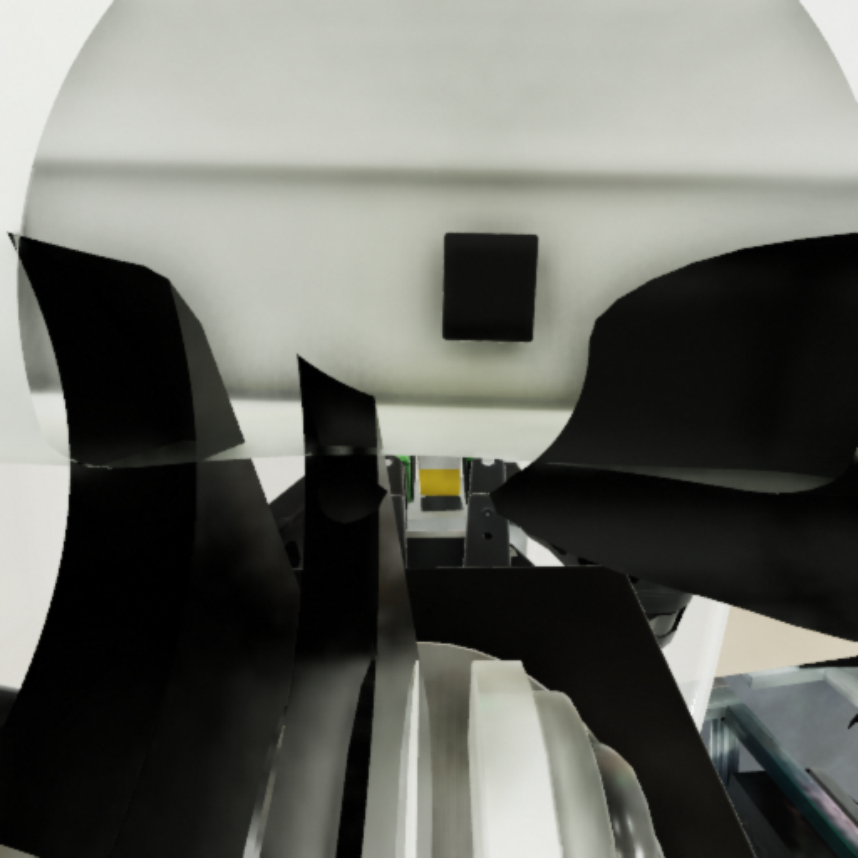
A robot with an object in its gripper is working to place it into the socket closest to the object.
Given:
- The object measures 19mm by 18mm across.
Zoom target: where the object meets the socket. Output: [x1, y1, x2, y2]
[380, 380, 550, 550]
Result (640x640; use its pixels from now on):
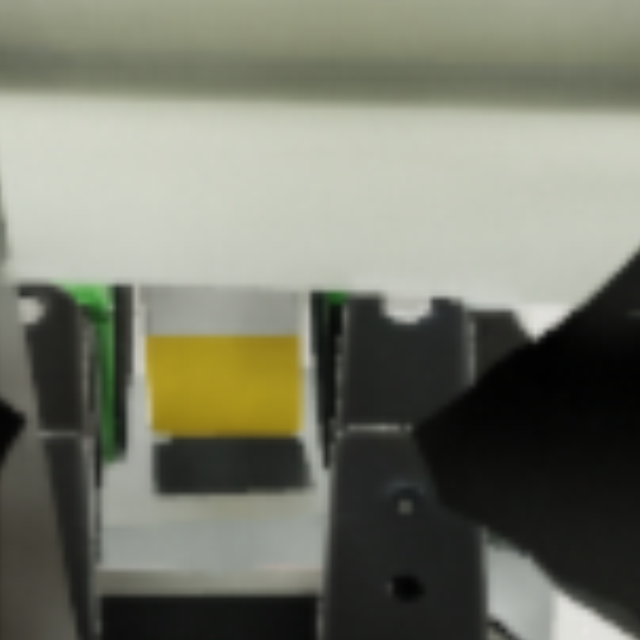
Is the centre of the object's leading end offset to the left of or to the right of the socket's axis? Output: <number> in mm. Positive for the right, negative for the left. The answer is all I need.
0
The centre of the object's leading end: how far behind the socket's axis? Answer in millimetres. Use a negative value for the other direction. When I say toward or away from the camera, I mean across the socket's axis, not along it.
-6
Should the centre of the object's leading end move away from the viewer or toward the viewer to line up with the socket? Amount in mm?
6 mm away
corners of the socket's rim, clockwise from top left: (151, 440), (300, 434), (317, 490), (153, 497)
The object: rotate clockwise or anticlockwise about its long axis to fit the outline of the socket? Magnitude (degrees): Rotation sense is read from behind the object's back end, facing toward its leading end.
5 deg anticlockwise
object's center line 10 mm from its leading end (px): (224, 355)
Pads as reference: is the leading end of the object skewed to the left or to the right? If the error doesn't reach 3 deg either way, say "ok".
ok
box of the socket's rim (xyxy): [151, 434, 317, 497]
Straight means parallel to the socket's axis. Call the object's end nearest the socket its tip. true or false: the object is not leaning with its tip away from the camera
true
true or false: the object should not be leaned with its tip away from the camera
false
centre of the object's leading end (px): (226, 434)
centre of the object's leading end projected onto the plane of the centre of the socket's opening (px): (227, 482)
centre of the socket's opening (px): (230, 464)
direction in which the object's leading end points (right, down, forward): [0.02, 0.99, 0.12]
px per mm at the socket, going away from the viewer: 2.9
